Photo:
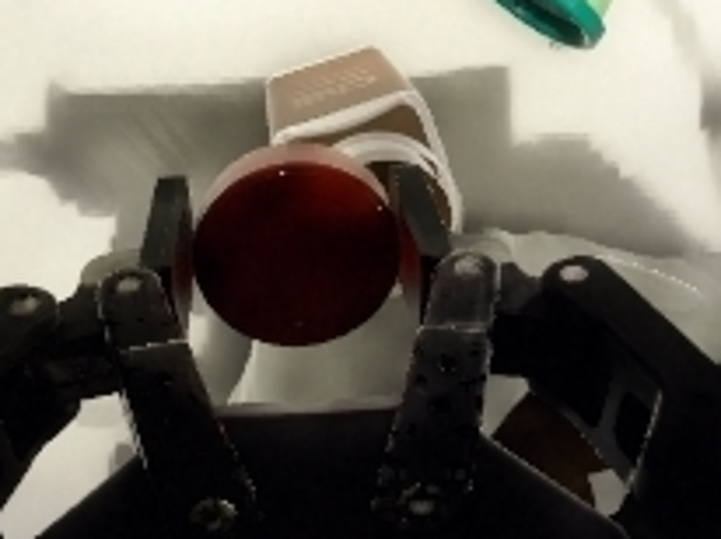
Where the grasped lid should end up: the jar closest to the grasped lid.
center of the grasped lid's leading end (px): (295, 233)
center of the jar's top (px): (383, 226)
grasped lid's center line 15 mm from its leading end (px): (297, 261)
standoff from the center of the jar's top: 4.3 mm
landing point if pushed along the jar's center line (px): (294, 226)
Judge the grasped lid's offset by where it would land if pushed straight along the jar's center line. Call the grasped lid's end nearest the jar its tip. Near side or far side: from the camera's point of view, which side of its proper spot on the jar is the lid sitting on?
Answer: Near side
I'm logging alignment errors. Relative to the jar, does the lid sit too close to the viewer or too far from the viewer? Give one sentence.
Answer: It sits too close to the viewer.
